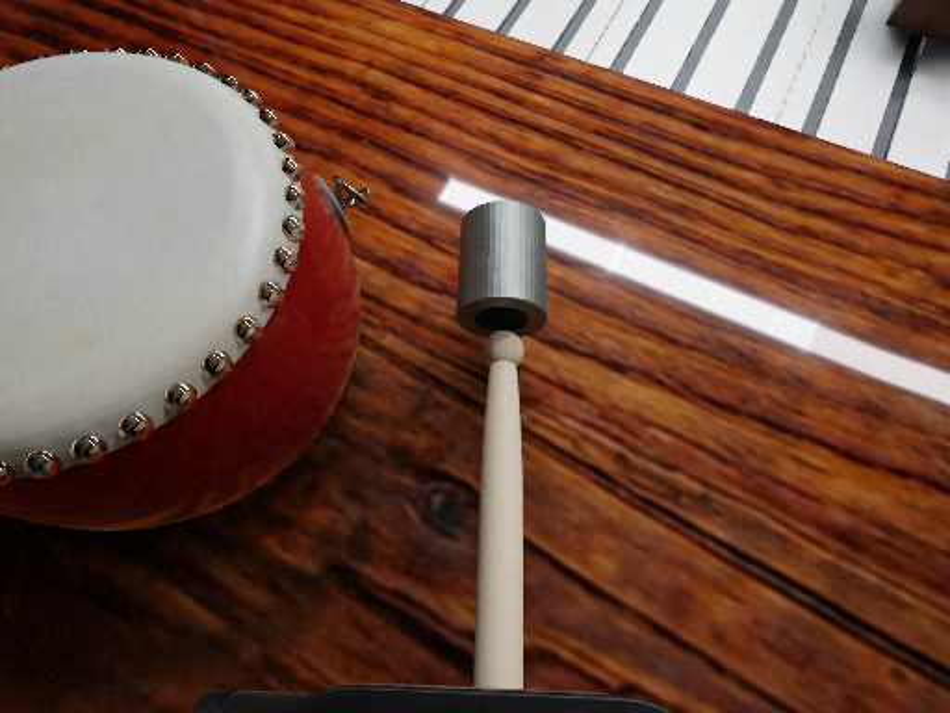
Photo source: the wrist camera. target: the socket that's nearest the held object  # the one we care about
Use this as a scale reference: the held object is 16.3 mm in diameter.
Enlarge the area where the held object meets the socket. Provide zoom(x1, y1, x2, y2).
zoom(390, 260, 630, 500)
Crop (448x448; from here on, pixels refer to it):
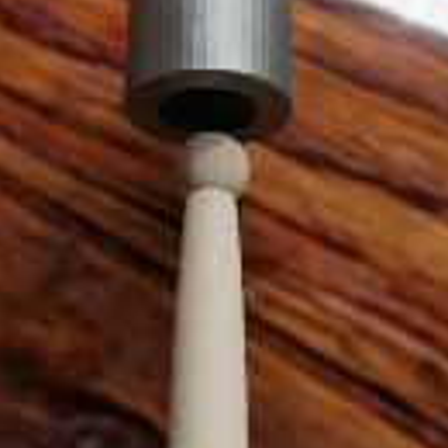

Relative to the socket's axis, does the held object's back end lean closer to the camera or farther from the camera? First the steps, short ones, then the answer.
If it were straight, the held object would be seen about 65° from end-on
It's seen about 60° from end-on
Its back end leans 65 - 60 = 5° closer to the camera, so its leading end points farther from the camera
=> closer

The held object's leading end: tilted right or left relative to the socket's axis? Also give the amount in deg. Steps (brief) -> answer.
Leading end at x=211, y=137
50 mm back along its center line: x=208, y=362
If it were straight, that would be at x=207, y=368
The difference has a component of 0.7 px right
At about 5.14 px/mm, that's 0.7 / 5.14 = 0.1 mm
Its back end leans asin(0.1 / 50) = 0° that way
=> 0°

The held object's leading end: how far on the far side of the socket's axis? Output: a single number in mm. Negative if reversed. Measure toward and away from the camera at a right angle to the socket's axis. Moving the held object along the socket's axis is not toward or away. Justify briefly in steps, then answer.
Leading end at x=211, y=137, socket at x=207, y=112
Gap along the axis ≈ 2.5 mm
Pushed straight in, it lands at x=211, y=126
Its miss has a component of 14.5 px farther from the camera
Scale that way ≈ 2.11 px/mm
Offset = 14.5 / 2.11 = 6.9 mm
=> 6.9

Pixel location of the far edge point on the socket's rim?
x=207, y=134

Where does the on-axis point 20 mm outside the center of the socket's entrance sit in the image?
x=206, y=201

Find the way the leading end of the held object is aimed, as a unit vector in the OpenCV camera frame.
[0.04, -0.88, 0.47]
